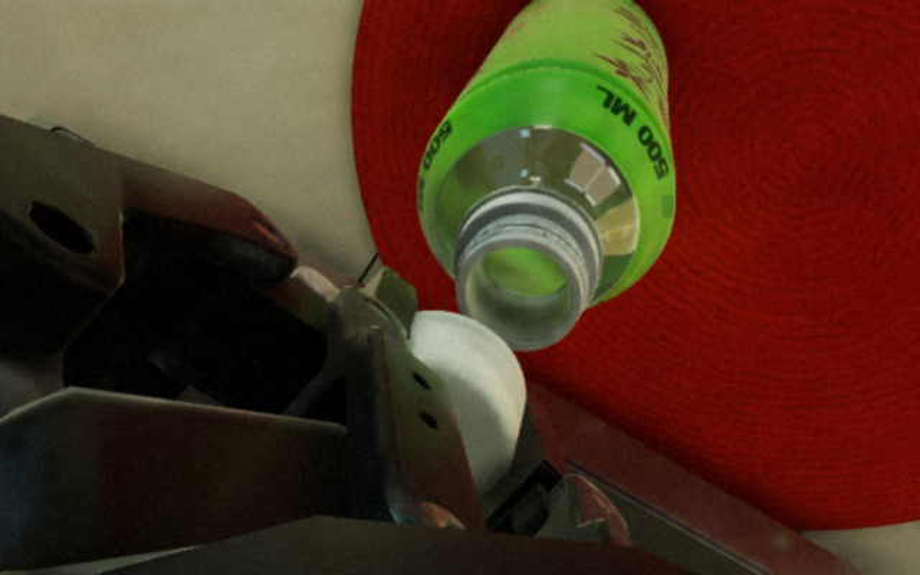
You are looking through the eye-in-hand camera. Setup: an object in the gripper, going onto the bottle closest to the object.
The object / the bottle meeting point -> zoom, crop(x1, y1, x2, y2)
crop(260, 110, 680, 530)
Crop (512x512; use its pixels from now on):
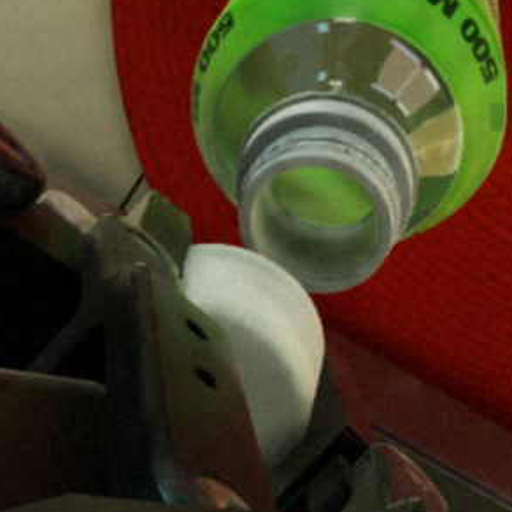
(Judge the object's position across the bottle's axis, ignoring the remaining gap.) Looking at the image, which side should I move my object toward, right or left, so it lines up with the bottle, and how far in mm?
Right, 8.4 mm
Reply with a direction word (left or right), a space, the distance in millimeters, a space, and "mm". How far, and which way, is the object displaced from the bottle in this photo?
left 8.4 mm
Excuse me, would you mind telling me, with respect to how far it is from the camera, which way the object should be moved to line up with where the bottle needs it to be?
Nearer the camera
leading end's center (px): (221, 333)
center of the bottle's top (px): (314, 227)
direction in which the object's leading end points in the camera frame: [0.17, -0.42, 0.89]
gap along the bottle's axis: 27.8 mm
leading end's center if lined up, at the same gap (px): (290, 314)
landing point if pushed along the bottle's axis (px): (254, 245)
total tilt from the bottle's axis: 0.9°
